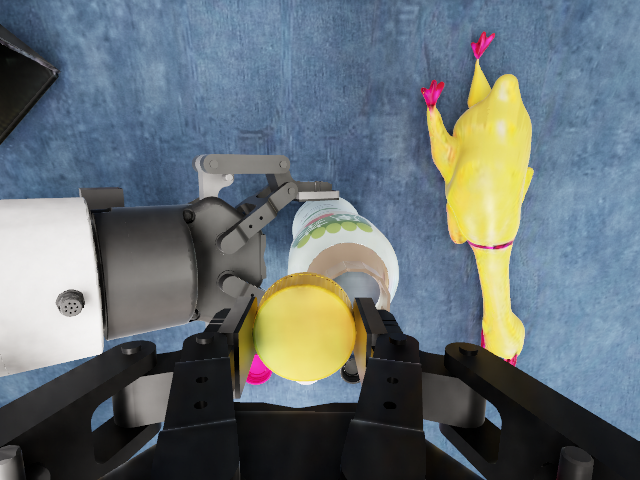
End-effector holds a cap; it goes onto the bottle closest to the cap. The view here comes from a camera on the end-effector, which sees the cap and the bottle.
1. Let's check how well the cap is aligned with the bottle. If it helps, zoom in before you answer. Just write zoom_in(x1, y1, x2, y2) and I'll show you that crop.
zoom_in(130, 170, 380, 420)
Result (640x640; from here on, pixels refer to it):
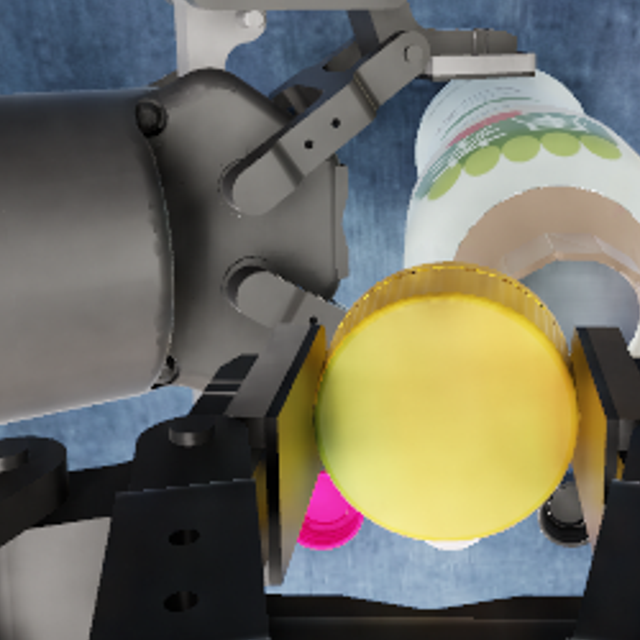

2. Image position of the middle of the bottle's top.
[574, 342]

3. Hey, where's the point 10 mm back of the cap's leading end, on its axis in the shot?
[447, 404]

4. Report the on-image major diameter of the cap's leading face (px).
245

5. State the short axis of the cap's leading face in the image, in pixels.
230

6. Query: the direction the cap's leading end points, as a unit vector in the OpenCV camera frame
[-0.01, -0.18, 0.98]

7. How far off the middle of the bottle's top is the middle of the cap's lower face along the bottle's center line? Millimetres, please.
15.2 mm

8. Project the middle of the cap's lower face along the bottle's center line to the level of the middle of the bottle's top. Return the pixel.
[447, 345]

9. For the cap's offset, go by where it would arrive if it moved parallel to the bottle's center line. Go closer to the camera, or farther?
Farther.

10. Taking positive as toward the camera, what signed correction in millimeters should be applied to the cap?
-5.5 mm

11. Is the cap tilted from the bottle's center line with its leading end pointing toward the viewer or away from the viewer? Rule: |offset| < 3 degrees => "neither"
neither

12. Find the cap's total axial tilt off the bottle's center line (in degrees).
3
